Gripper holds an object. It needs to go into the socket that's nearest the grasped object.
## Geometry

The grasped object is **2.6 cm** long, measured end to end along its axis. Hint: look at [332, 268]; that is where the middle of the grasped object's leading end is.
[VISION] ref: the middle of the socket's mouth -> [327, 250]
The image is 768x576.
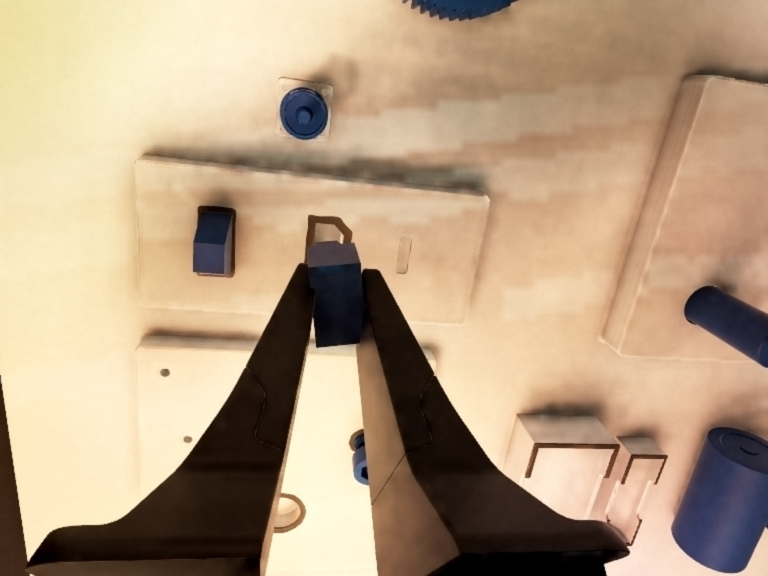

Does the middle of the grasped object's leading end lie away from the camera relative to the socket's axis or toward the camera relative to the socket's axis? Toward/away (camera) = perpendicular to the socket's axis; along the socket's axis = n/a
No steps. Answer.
Toward
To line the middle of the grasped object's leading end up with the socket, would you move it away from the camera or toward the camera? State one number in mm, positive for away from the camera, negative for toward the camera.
5.5
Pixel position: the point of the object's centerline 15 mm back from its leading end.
[335, 288]
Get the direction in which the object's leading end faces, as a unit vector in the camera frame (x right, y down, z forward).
[-0.14, -0.37, 0.92]
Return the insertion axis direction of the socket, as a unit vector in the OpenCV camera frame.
[-0.15, -0.37, 0.92]
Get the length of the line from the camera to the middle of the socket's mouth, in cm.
18.3 cm
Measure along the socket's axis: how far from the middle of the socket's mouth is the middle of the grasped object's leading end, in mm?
34.4 mm
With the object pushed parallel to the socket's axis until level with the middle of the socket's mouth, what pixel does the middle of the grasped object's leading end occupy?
[326, 234]
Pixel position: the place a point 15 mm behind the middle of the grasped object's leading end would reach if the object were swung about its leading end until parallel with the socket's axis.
[335, 288]
